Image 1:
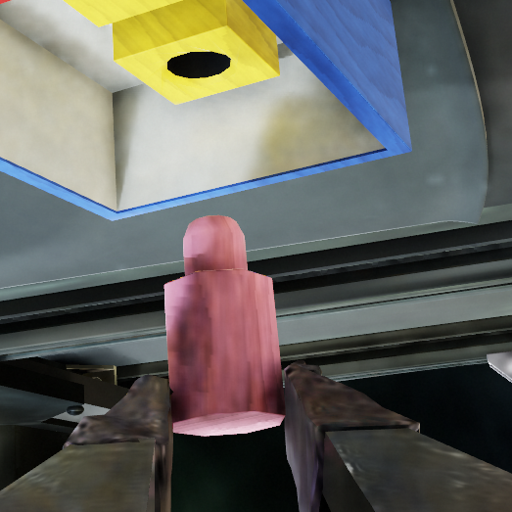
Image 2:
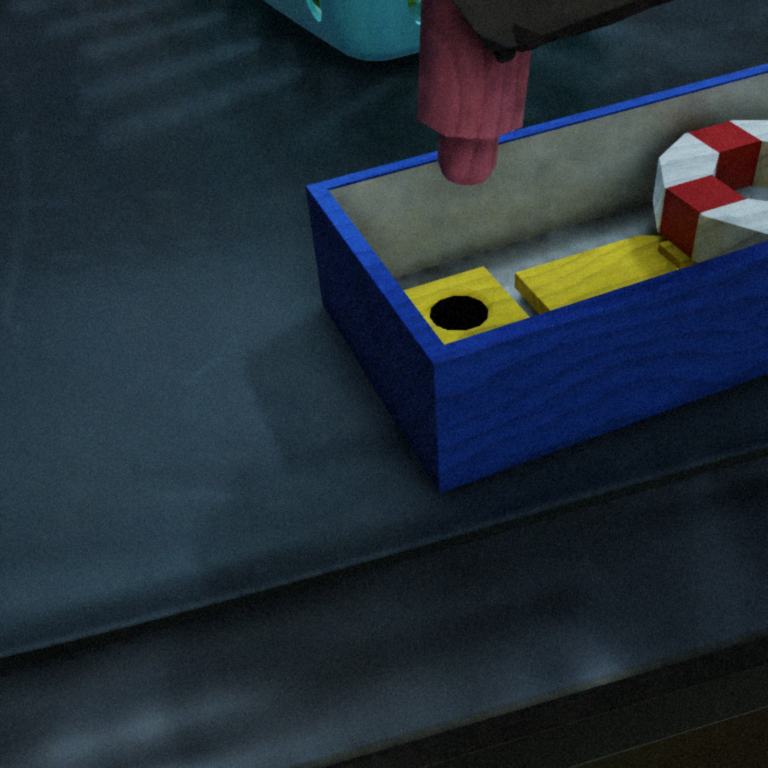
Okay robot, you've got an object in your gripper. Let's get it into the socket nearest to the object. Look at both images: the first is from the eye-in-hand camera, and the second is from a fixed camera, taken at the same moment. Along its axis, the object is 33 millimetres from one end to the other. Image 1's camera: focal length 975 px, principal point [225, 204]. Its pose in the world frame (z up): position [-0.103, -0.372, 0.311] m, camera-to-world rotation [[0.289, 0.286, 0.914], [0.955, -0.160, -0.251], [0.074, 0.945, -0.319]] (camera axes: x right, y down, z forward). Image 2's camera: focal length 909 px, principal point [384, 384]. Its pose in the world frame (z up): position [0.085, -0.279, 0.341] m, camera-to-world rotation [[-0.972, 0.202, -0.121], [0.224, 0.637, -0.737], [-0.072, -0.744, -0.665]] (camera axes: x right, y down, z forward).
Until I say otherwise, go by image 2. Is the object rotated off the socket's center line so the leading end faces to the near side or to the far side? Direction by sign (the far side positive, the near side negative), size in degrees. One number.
0
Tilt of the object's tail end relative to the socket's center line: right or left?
Right
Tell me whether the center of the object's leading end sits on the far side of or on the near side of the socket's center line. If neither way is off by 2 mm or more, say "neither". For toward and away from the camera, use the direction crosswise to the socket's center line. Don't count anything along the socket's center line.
neither
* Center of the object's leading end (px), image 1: [212, 223]
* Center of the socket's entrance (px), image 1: [199, 69]
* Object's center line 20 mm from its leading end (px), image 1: [221, 341]
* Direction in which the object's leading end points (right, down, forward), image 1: [-0.08, -0.92, 0.39]
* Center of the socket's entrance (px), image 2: [458, 309]
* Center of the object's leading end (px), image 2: [465, 174]
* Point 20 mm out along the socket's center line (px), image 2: [457, 220]
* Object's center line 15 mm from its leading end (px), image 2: [472, 91]
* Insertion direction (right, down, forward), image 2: [0.07, 0.74, 0.66]
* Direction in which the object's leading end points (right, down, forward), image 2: [-0.01, 0.74, 0.67]
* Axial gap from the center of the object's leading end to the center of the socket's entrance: 29 mm
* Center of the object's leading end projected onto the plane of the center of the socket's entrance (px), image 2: [467, 309]
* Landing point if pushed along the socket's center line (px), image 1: [200, 64]
